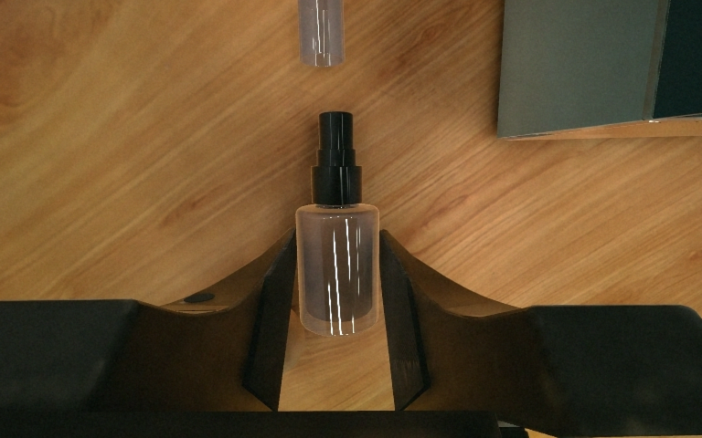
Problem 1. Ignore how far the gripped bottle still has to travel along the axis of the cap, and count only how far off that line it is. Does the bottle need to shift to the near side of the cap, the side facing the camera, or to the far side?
far

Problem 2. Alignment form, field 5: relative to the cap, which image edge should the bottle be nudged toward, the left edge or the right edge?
Left edge

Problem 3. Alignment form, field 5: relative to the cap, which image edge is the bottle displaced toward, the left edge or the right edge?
Right edge

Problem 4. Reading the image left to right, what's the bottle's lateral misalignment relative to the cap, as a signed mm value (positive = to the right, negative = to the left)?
+5.0 mm
